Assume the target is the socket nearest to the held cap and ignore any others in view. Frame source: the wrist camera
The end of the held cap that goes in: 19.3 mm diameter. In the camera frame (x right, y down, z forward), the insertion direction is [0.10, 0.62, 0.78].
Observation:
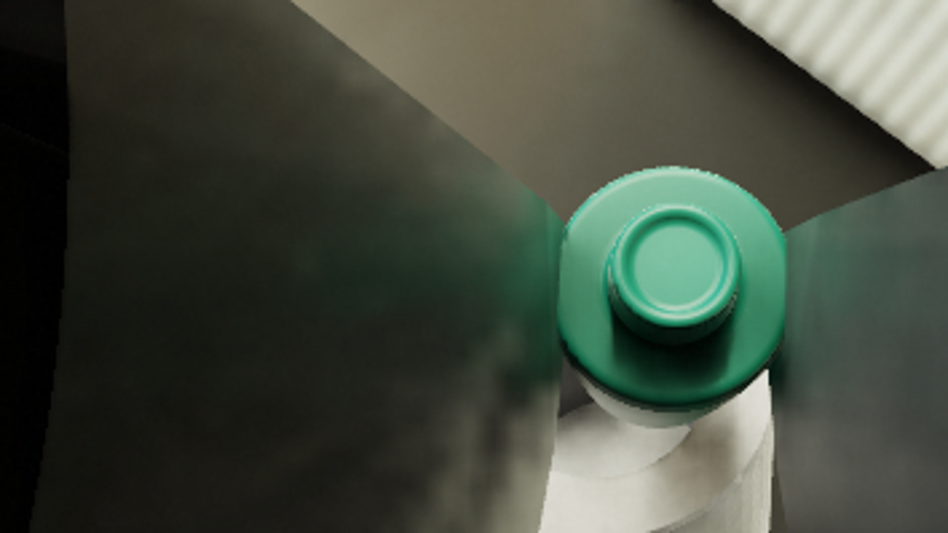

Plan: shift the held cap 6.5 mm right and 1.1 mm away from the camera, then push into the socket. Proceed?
No. That move goes the wrong way. Tilt the held cap's back end 26° away from the camera, pivoting on its leading end. Shift the held cap 6.5 mm left and 1.1 mm away from the camera. Then push it straight in.
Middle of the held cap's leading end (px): (658, 343)
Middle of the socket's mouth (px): (600, 386)
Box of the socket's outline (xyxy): [497, 306, 704, 477]
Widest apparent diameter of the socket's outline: 208 px
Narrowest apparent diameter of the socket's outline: 169 px
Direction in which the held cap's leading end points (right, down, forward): [0.02, 0.21, 0.98]
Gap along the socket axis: 7.5 mm
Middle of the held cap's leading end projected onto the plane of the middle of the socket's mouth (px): (662, 387)
